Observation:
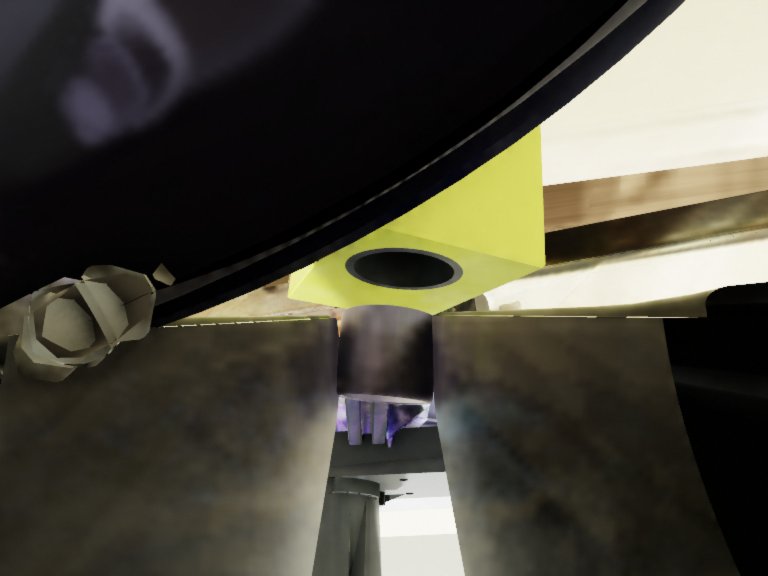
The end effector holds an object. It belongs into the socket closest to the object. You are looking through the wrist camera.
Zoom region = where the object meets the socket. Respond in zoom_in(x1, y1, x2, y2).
zoom_in(250, 170, 520, 440)
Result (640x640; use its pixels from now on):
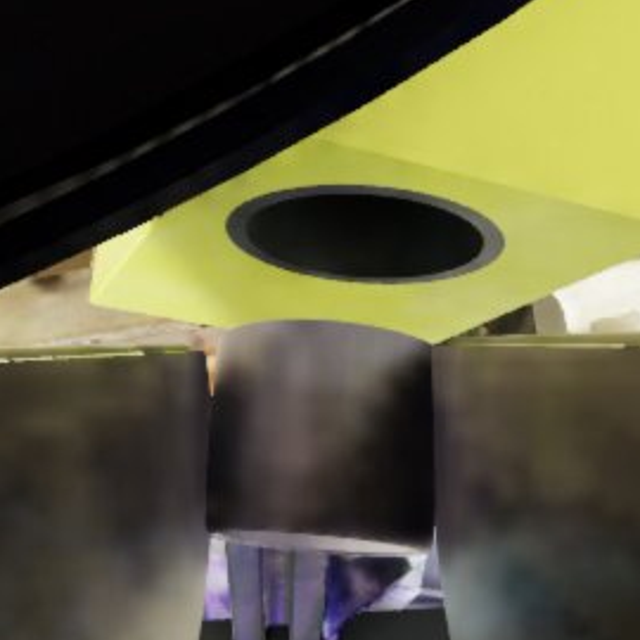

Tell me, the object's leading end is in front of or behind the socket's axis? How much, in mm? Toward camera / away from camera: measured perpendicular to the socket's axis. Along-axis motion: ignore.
Behind, 3 mm

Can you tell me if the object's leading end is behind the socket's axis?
Yes

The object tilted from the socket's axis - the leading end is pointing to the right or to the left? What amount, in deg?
Right, 1 degree

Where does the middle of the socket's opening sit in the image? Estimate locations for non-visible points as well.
(364, 240)

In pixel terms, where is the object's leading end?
(331, 351)

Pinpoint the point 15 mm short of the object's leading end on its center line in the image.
(314, 544)

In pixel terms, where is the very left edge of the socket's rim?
(245, 231)

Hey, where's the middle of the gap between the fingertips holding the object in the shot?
(309, 395)

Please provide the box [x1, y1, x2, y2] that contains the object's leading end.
[218, 318, 444, 379]

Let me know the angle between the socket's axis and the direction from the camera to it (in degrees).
70 degrees

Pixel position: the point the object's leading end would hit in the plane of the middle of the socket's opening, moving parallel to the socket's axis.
(338, 253)
